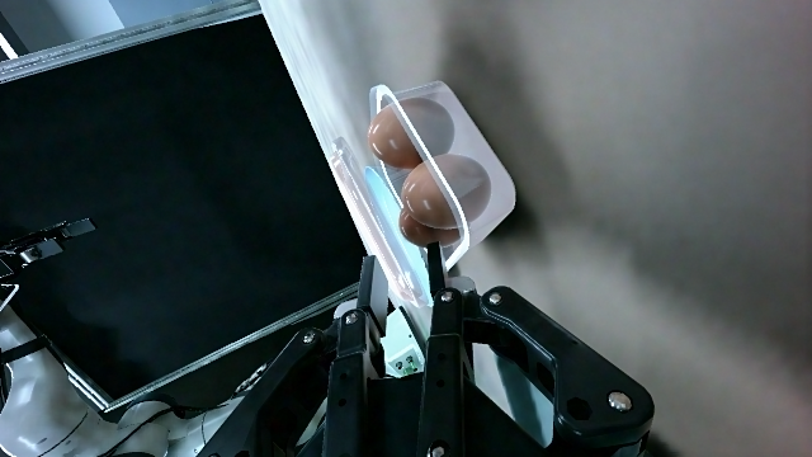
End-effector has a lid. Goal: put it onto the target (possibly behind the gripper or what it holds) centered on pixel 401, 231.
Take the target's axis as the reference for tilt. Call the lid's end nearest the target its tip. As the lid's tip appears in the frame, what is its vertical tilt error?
Tip tilted up

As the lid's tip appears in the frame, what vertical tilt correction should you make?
Tip tilted down

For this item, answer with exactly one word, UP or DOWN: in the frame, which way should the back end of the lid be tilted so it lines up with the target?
UP

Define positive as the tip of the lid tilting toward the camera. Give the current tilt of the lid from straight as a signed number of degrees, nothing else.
3

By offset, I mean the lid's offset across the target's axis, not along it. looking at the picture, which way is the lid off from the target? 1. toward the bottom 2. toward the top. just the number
2

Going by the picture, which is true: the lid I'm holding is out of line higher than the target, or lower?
higher
